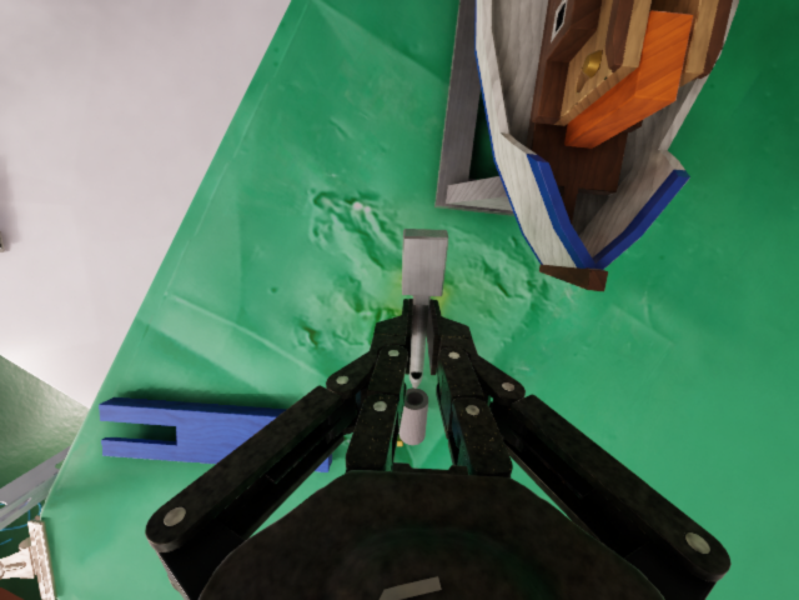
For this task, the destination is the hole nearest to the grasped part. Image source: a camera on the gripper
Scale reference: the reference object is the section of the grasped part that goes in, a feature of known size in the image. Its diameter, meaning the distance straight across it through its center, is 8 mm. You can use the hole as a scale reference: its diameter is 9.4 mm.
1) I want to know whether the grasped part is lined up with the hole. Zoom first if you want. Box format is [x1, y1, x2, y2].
[350, 340, 480, 470]
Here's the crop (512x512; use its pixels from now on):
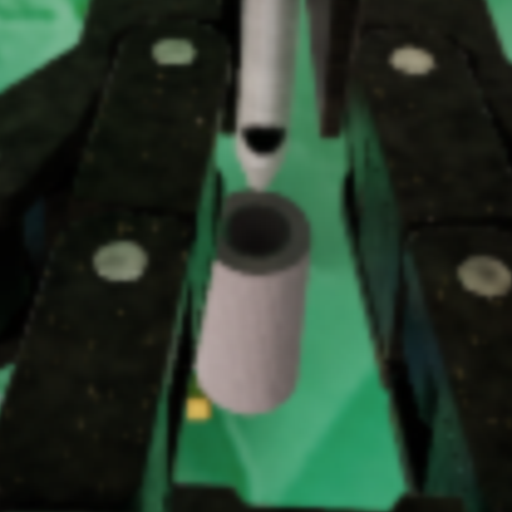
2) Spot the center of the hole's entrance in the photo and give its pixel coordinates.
(256, 230)
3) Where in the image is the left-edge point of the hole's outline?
(226, 228)
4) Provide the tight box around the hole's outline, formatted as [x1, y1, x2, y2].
[226, 207, 285, 254]
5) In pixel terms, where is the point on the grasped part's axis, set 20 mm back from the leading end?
(265, 90)
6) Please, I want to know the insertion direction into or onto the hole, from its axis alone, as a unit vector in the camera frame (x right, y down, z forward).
[-0.02, 0.84, 0.54]
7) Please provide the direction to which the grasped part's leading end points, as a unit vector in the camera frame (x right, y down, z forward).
[-0.02, 0.81, 0.59]
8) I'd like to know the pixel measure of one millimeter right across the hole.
6.3
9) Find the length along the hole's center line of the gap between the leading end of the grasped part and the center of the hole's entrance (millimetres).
15.2
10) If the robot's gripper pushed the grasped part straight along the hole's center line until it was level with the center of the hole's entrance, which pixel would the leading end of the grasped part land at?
(255, 251)
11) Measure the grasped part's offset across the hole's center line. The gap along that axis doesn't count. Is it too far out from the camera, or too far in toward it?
Too far in toward the camera, 4.1 mm.
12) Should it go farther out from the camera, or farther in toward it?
Farther out from the camera, 4.1 mm.
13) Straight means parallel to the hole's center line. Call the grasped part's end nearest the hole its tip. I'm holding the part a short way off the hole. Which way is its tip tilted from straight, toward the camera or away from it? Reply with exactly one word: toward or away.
away
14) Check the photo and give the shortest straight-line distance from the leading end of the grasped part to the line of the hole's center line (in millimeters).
4.1
